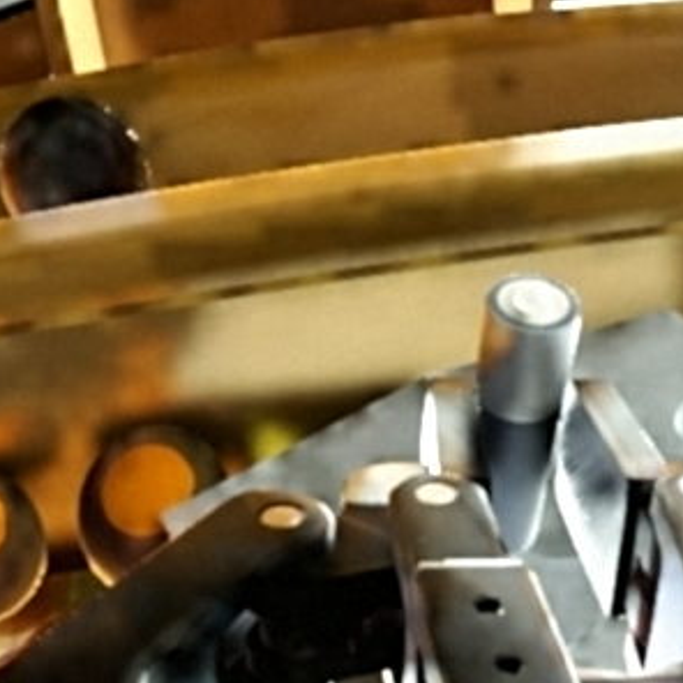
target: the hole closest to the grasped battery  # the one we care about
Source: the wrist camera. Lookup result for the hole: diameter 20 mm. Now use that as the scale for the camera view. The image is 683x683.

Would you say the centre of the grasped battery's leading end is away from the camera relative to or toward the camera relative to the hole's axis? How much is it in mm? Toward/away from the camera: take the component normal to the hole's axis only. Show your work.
Leading end at x=495, y=527, hole at x=564, y=518
Gap along the axis ≈ 4.3 mm
Pushed straight in, it lands at x=499, y=544
Its miss has a component of 11.9 px toward the camera
Scale that way ≈ 3.93 px/mm
Offset = 11.9 / 3.93 = 3.0 mm
Final answer: 3.0 mm toward

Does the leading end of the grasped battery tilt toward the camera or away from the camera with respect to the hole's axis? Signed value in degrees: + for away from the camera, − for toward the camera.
6

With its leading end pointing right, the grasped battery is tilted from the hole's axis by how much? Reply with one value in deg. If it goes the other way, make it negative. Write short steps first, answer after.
Leading end at x=495, y=527
50 mm back along its center line: x=533, y=298
If it were straight, that would be at x=436, y=287
The difference has a component of 92.3 px right
At about 6.89 px/mm, that's 92.3 / 6.89 = 13.4 mm
Its back end leans asin(13.4 / 50) = 16° that way, so its leading end points left
Final answer: -16
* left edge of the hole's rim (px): x=510, y=529
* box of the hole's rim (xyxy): [510, 479, 620, 559]
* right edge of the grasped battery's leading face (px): x=535, y=526
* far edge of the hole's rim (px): x=555, y=481
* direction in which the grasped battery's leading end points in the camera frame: [-0.02, 0.76, 0.65]
